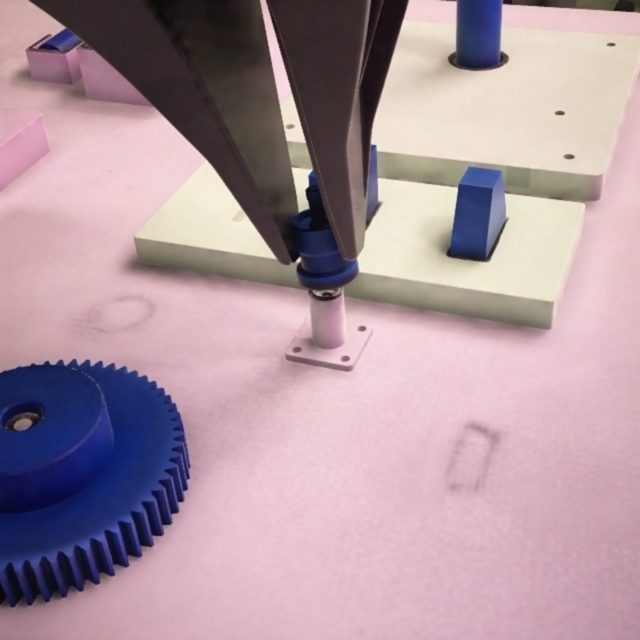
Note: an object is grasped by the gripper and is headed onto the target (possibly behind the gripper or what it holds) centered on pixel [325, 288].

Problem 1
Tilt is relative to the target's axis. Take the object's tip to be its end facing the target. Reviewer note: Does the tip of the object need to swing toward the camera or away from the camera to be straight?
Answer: The tip needs to swing 8° away from the camera.

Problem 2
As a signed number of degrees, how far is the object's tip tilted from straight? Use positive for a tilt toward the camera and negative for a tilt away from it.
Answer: +8°

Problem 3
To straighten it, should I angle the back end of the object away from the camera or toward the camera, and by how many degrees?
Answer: Toward the camera, 8 degrees

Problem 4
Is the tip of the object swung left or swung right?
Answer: It's swung right.

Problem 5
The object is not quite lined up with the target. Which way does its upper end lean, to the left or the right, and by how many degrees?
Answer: To the left, 5°

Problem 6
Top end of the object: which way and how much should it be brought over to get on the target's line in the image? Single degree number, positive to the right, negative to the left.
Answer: 5°

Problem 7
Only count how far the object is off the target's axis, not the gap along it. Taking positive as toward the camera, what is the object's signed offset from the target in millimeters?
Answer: +4 mm

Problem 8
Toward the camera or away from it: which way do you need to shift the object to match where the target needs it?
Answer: Away

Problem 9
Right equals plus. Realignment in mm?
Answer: -1 mm

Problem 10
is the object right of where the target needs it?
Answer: yes

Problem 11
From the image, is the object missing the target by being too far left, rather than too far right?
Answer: No
